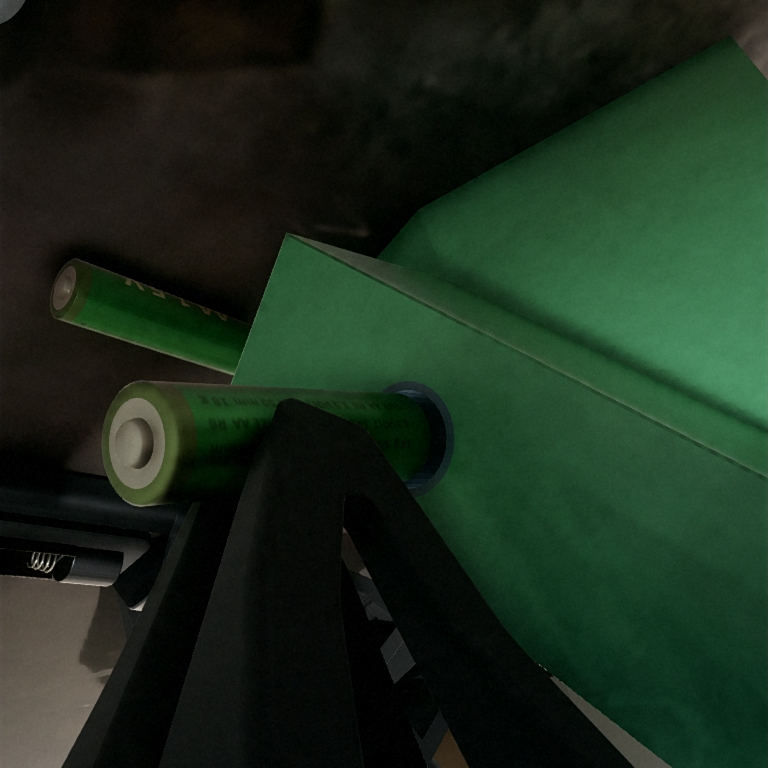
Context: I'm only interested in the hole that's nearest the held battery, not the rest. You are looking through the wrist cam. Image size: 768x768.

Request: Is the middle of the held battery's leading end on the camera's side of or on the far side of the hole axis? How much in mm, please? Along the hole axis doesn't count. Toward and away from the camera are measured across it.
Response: 1.6 mm to the far side

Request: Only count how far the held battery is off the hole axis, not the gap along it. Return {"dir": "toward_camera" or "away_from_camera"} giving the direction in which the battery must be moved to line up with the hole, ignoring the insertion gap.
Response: {"dir": "toward_camera"}

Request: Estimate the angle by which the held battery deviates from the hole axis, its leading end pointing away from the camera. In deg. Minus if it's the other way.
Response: 1

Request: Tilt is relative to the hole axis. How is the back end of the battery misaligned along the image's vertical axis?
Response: Tilted down

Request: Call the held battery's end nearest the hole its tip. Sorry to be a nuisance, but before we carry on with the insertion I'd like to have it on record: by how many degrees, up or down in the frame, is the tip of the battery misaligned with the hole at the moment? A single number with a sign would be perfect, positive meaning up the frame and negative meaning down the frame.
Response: +2°

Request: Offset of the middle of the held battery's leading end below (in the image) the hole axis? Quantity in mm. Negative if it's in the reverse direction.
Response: -0.1

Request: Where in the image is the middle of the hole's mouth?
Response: (405, 439)

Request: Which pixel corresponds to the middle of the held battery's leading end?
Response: (396, 438)

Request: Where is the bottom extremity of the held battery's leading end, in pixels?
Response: (395, 483)

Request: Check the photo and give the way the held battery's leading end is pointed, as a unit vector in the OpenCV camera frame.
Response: [0.61, 0.04, 0.79]

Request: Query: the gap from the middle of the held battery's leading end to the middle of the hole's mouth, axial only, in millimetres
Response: 0.4

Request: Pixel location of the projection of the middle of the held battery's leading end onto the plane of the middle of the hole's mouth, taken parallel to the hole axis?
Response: (397, 438)

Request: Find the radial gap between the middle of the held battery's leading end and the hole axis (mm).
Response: 1.6
